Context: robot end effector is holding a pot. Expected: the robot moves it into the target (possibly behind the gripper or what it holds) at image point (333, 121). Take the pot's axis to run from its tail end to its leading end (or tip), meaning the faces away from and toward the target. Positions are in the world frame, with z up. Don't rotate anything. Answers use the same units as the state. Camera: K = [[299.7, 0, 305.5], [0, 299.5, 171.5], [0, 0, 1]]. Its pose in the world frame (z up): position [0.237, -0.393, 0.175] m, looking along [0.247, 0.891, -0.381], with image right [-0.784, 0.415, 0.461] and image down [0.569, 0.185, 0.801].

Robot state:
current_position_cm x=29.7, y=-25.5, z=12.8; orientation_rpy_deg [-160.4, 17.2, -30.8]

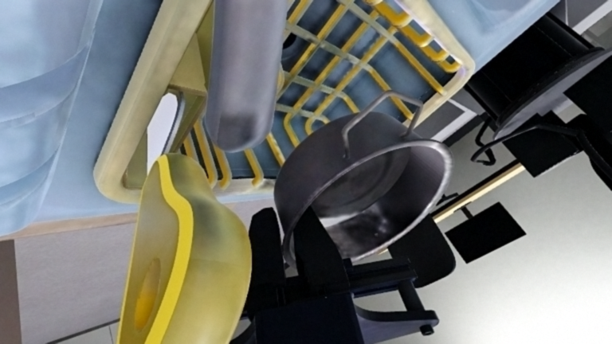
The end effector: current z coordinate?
12.8
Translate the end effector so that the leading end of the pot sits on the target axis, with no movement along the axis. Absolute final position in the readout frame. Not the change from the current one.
x=28.3, y=-27.8, z=12.8
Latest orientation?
[-160.4, 17.2, -30.8]
